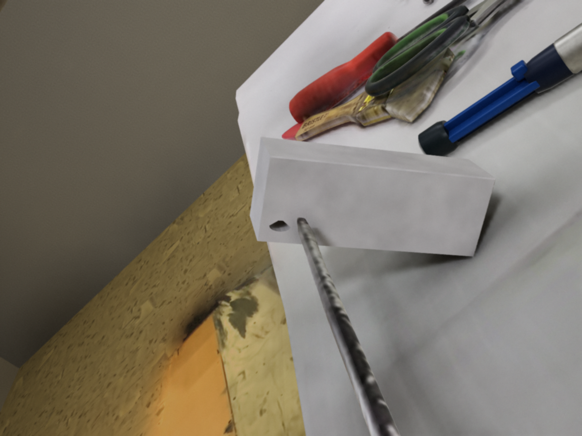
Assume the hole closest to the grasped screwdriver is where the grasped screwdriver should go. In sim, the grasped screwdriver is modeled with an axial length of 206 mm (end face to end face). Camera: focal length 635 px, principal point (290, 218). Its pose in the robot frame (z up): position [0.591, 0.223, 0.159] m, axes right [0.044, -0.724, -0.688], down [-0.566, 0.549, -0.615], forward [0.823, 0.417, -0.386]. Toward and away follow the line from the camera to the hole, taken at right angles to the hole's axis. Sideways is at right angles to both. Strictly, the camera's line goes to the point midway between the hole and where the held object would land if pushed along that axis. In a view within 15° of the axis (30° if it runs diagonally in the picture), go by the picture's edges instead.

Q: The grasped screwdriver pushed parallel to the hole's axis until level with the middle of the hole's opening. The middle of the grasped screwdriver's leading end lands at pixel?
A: (295, 208)
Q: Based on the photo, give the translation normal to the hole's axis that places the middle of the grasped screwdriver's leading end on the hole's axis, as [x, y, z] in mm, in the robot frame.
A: [-2.6, 8.6, -0.7]
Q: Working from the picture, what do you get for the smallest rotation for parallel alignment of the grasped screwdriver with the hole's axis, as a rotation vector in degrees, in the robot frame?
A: [1, -2, 1]
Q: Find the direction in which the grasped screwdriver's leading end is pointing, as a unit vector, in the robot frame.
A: [0.96, 0.27, -0.04]
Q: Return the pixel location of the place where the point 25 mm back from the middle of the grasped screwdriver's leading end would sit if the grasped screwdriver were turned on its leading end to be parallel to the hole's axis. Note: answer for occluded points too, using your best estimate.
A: (315, 248)
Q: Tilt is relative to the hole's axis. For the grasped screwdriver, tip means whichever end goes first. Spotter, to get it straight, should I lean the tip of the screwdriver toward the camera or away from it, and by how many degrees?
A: Toward the camera, 2°
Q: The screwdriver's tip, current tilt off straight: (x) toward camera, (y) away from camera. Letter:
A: y
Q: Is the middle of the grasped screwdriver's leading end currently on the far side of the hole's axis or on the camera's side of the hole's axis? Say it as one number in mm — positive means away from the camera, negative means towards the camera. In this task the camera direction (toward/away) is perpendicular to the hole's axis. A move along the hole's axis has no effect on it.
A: -4.1
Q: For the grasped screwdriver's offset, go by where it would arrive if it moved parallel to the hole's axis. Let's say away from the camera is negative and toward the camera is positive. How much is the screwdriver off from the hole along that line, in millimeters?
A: +4.1 mm
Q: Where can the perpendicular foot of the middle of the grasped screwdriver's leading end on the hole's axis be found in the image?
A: (284, 237)
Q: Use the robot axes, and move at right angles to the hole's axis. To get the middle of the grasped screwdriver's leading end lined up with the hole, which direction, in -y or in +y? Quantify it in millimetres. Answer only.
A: 8.6 mm +y
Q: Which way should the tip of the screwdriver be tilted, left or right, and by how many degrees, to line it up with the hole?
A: Left, 2 degrees
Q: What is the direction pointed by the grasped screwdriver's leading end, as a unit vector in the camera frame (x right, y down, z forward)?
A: [-0.12, -0.37, 0.92]
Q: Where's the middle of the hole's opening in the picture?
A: (280, 226)
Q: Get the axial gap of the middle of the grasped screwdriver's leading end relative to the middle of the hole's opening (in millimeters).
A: 10.2
